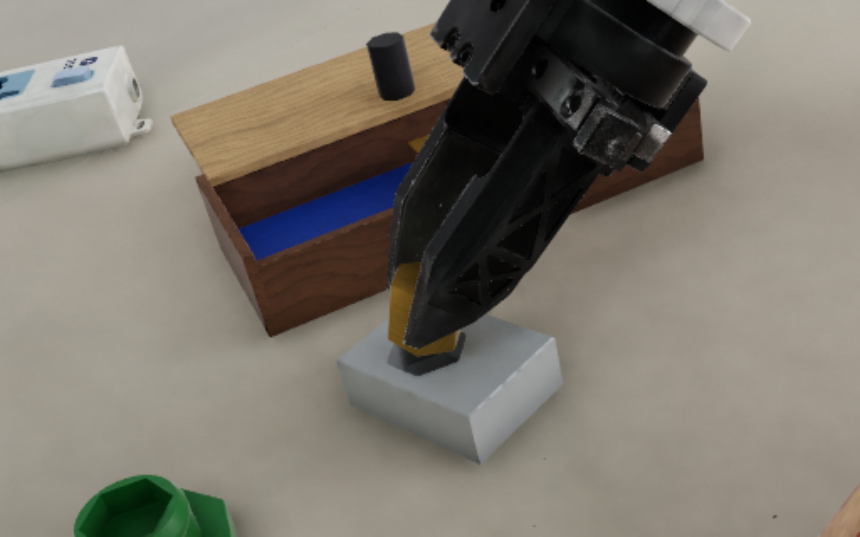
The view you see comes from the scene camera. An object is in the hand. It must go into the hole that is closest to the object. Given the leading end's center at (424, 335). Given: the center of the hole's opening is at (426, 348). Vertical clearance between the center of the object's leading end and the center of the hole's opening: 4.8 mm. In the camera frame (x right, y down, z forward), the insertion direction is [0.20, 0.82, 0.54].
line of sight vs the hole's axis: 54 degrees
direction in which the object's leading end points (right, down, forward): [-0.06, 0.84, 0.54]
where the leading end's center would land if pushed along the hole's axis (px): (427, 348)
